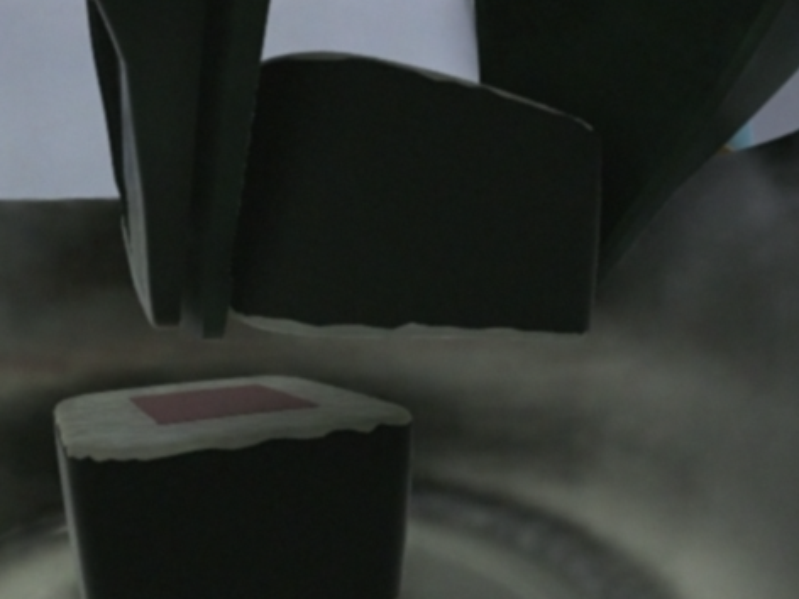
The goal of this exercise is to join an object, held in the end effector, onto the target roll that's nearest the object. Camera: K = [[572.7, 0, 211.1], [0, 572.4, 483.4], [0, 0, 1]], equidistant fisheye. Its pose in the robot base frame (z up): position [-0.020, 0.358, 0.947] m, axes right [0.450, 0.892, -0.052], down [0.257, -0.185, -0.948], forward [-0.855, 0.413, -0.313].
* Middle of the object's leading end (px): x=374, y=309
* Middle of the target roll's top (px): x=213, y=400
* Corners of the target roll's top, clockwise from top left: x=48, y=396, x=287, y=371, x=442, y=413, x=65, y=460
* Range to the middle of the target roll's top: 7.7 cm
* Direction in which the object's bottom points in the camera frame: [0.01, 0.91, 0.41]
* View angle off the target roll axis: 80.1 degrees
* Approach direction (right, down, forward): [0.05, 0.95, 0.31]
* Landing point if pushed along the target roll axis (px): x=374, y=406
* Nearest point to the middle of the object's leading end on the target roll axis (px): x=208, y=312
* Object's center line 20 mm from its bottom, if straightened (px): x=366, y=147

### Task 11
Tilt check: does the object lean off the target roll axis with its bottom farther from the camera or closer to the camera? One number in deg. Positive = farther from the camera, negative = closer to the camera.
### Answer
+5.4

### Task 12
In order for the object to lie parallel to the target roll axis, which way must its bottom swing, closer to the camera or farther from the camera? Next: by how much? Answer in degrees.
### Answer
Closer, 5.4 degrees

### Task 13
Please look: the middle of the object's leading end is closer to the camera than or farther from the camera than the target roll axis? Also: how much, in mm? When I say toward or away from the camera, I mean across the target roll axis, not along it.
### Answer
Closer, 5.7 mm

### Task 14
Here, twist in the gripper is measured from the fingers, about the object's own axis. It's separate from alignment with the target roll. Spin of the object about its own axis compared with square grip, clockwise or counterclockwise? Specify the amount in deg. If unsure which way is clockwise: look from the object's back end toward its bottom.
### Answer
0.0 degrees

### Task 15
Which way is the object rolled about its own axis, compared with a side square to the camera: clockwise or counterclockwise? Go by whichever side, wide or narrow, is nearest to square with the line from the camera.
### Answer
Counterclockwise

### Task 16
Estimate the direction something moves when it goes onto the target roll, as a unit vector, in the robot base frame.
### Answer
[0.00, 0.00, -1.00]

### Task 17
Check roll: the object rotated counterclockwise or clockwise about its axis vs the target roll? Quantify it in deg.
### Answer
Clockwise, 3.7 degrees

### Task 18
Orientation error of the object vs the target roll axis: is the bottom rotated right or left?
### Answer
Left

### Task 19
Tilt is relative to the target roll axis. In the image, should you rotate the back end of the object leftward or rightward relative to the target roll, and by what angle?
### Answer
Leftward, 3.0°

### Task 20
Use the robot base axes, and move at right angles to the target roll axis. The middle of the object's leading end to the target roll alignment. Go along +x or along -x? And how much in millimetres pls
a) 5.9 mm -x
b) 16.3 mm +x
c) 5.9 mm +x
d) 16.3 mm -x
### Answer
d

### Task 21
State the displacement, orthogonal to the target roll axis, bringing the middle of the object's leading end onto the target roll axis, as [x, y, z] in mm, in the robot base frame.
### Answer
[-16.3, -13.9, 0.0]

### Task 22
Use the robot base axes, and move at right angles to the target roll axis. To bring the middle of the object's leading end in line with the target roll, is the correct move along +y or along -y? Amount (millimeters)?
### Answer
-y, 13.9 mm
